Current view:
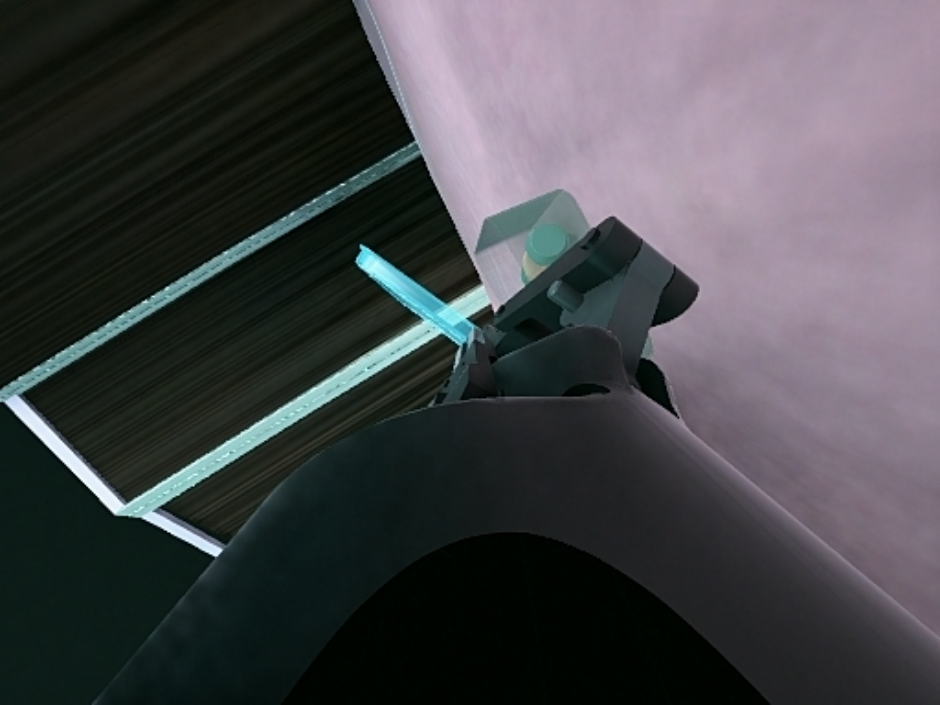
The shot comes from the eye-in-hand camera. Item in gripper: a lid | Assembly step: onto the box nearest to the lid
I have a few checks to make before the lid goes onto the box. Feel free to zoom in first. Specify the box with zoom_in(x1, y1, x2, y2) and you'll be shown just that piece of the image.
zoom_in(230, 80, 700, 550)
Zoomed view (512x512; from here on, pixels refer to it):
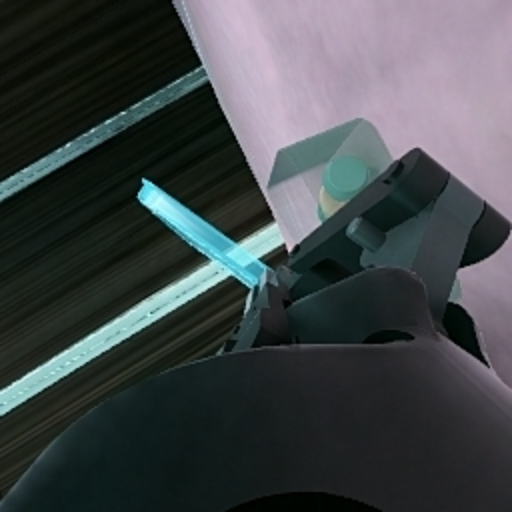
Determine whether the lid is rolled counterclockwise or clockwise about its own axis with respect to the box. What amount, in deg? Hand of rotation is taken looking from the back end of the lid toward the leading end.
counterclockwise, 10°
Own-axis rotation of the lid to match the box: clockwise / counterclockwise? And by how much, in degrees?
clockwise, 10°
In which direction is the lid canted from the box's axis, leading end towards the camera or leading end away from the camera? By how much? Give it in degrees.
away, 2°
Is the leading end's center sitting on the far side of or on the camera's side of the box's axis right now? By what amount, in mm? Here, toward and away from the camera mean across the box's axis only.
Hard to tell from this view: somewhere between 4.0 mm to the far side and 27.0 mm to the far side. I'd look again from closer, or from another side.
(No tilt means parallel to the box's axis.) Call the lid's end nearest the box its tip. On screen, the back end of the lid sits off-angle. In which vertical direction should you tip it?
Up
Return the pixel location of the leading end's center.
[248, 264]
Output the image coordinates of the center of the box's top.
[323, 259]
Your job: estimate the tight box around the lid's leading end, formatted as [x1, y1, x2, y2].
[131, 168, 355, 330]
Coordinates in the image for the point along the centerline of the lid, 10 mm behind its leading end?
[240, 276]
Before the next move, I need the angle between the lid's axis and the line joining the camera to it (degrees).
85°
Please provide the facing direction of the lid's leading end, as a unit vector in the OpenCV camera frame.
[0.59, -0.81, 0.03]
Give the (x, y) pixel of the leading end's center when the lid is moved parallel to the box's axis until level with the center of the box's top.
[303, 231]
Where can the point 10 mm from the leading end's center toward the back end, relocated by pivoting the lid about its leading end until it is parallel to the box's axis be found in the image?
[236, 272]
